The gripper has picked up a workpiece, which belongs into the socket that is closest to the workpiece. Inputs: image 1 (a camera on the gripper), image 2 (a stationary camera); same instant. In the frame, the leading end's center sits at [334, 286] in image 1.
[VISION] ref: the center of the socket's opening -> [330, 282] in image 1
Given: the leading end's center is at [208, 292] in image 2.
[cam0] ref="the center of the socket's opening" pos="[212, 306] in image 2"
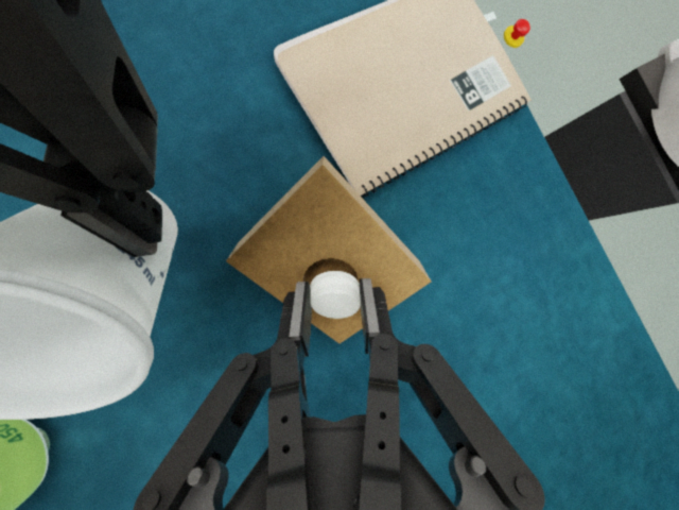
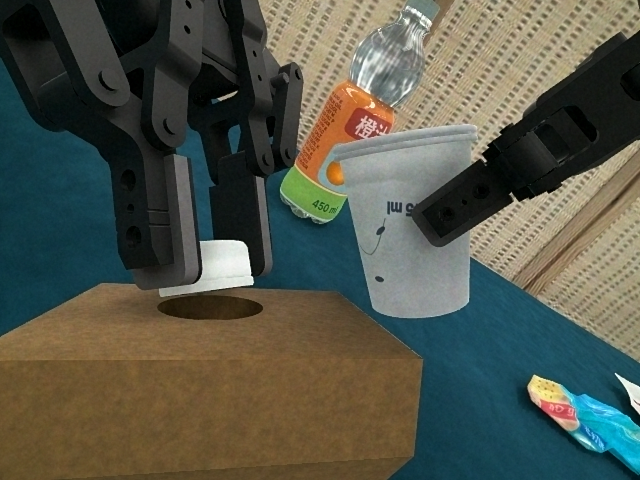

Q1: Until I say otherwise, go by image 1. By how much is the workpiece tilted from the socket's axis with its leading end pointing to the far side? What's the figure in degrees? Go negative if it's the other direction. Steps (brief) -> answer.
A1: If it were straight, the workpiece would be seen about 37° from end-on
It's seen about 52° from end-on
Its rear end leans 52 - 37 = 15° to the far side, so its leading end points to the near side
Answer: -15
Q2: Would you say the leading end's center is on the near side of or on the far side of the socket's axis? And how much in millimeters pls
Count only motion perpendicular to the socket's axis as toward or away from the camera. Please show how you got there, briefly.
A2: Image 1: leading end at [334, 286], socket at [330, 282]
Image 2: leading end at [208, 292], socket at [212, 306]
Let g be the gap along the axis, d the offset away from image 1's camera, and s the offset to the right in image 1
s ≈ 2.7 mm
In image 1 it looks 2.5 mm out along the axis: 0.58 g + 0.81 d - 0.01 s = 2.5
In image 2 it looks 4.7 mm out along the axis: 0.97 g + 0.17 d - 0.17 s = 4.7
Solving: g = 5.5 mm, d = -0.8 mm
Answer: near side, 0.8 mm
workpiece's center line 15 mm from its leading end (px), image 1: [335, 306]
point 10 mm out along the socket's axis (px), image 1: [330, 291]
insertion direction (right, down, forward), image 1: [-0.04, -0.50, 0.87]
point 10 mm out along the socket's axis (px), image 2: [213, 278]
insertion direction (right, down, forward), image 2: [-0.08, 1.00, 0.06]
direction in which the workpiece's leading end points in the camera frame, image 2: [0.14, 0.99, -0.09]
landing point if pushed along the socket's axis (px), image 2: [207, 307]
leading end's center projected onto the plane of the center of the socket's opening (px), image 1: [334, 281]
